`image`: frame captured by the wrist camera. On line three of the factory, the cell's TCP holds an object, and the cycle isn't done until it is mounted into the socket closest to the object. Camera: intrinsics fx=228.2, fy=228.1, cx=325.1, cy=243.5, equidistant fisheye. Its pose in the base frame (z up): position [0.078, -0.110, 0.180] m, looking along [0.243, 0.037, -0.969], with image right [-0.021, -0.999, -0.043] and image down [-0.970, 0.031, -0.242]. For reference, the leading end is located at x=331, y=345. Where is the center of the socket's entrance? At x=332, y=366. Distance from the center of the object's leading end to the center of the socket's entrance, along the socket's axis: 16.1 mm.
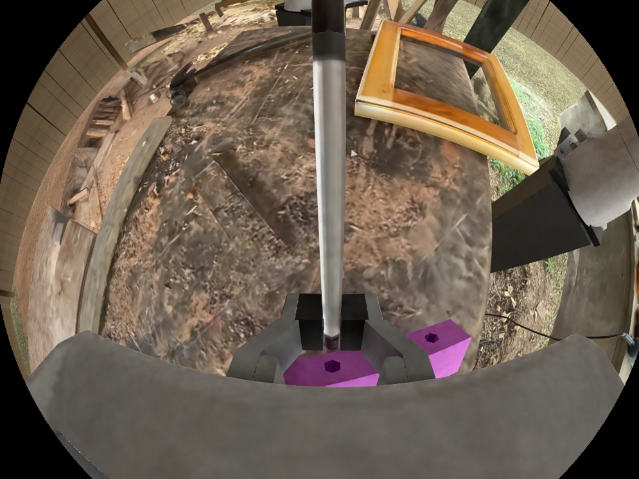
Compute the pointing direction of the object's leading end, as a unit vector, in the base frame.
[-0.65, 0.03, -0.76]
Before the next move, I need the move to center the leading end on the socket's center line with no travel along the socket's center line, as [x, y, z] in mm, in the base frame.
[-0.1, 0.3, 0.2]
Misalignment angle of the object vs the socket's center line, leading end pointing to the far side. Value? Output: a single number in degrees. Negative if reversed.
17
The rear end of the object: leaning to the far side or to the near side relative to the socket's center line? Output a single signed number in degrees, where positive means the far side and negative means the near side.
-17
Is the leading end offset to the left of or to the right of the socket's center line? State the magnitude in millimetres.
Right, 0.3 mm
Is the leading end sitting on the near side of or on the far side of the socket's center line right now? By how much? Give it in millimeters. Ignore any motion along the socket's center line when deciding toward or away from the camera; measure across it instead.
Far side, 0.2 mm
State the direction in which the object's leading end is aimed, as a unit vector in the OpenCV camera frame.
[0.02, 0.81, 0.58]
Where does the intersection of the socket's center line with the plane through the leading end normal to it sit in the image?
x=331, y=345
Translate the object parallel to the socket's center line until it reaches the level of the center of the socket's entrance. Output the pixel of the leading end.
x=332, y=365
